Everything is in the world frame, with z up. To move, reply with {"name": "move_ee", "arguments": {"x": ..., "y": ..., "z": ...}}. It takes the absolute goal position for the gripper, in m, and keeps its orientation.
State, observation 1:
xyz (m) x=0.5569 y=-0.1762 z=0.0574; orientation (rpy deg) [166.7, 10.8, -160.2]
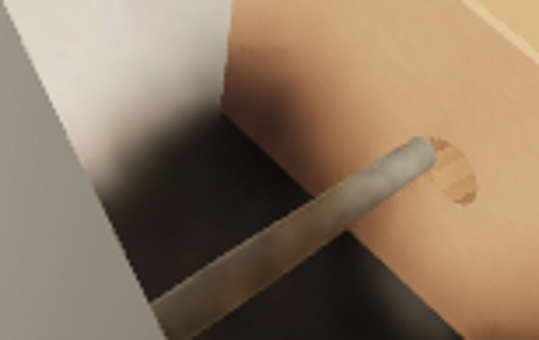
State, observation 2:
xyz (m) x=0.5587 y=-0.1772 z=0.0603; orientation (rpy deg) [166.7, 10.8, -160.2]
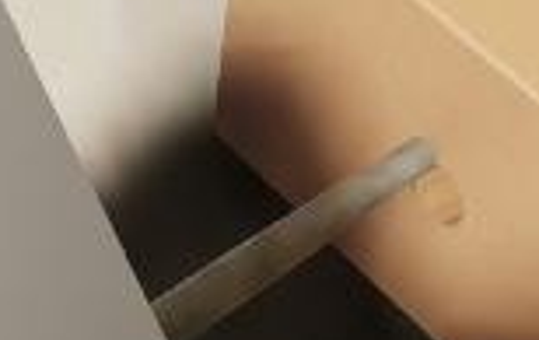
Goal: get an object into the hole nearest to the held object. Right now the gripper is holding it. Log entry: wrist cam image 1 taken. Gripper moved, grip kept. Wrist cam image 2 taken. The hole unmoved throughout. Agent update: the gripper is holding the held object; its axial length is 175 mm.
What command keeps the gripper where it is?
{"name": "move_ee", "arguments": {"x": 0.5587, "y": -0.1772, "z": 0.0603}}

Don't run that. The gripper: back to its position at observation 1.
{"name": "move_ee", "arguments": {"x": 0.5569, "y": -0.1762, "z": 0.0574}}
